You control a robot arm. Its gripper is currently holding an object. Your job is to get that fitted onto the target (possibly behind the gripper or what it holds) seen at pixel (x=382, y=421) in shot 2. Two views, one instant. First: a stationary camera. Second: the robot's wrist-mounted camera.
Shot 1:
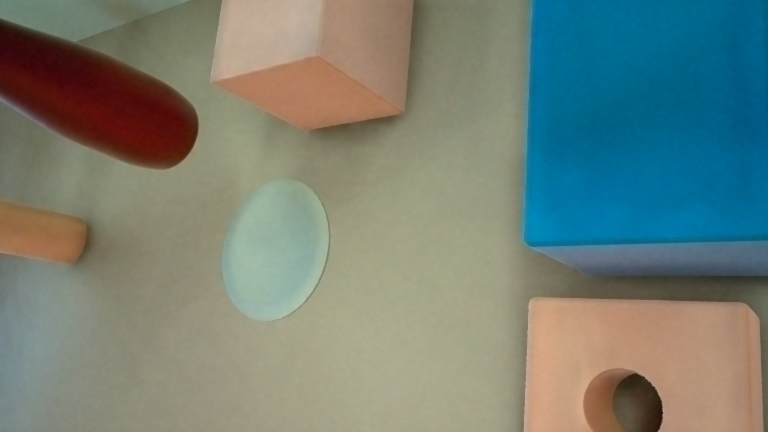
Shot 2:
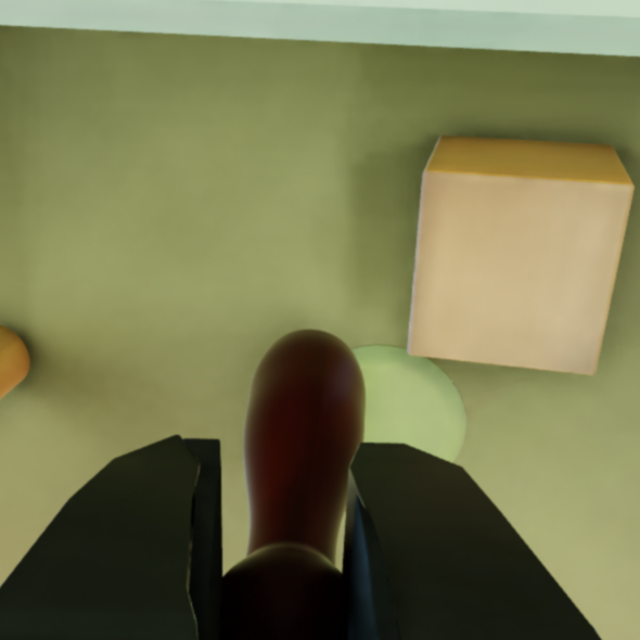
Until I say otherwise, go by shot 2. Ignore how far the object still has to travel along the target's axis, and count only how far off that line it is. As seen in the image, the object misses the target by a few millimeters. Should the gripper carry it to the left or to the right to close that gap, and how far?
To the right, 15.9 mm
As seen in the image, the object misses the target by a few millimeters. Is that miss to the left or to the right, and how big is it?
To the left, 15.9 mm
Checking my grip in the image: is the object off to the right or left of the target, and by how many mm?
Left, 15.9 mm
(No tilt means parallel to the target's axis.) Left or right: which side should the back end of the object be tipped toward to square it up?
Left
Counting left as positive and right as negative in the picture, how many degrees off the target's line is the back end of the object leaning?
-10°
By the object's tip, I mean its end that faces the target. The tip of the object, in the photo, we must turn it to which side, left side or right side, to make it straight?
right
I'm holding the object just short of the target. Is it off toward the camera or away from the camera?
It's off toward the camera.
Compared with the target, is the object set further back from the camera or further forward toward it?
Further forward
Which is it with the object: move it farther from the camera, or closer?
Move it farther from the camera, 17.6 mm.
